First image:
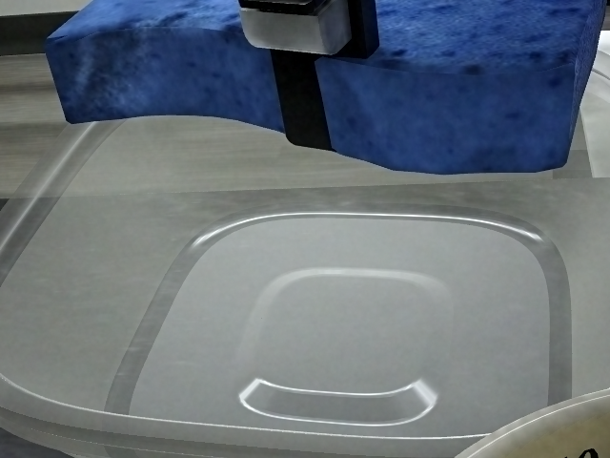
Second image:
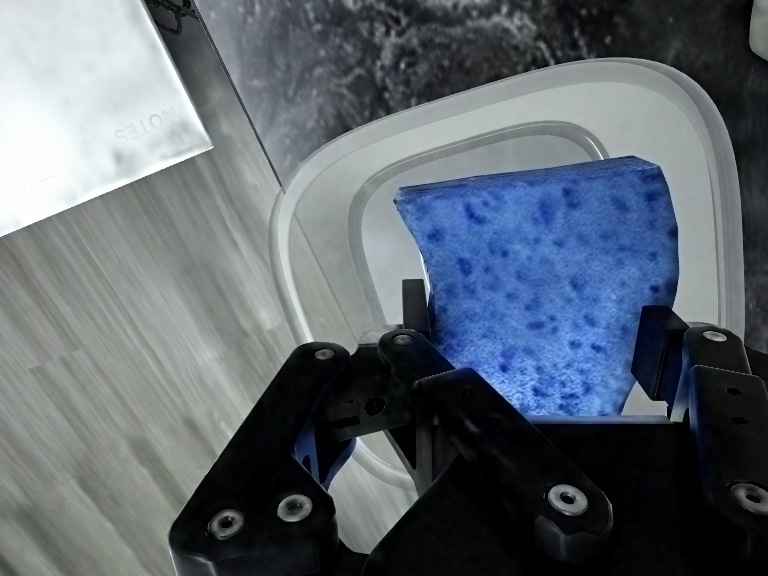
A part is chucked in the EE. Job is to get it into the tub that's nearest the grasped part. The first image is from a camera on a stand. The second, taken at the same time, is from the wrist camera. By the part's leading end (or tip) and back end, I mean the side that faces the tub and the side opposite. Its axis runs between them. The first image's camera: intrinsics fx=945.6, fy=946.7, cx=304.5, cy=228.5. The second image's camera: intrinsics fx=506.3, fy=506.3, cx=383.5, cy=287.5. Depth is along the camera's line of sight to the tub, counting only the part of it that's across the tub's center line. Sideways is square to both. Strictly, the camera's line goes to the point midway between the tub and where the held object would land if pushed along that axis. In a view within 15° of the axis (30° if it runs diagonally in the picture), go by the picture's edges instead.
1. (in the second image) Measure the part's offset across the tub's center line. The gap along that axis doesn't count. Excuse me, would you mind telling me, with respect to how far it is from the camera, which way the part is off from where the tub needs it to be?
Too near the camera
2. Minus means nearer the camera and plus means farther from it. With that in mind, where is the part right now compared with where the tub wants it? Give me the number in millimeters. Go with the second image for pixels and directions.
-8 mm
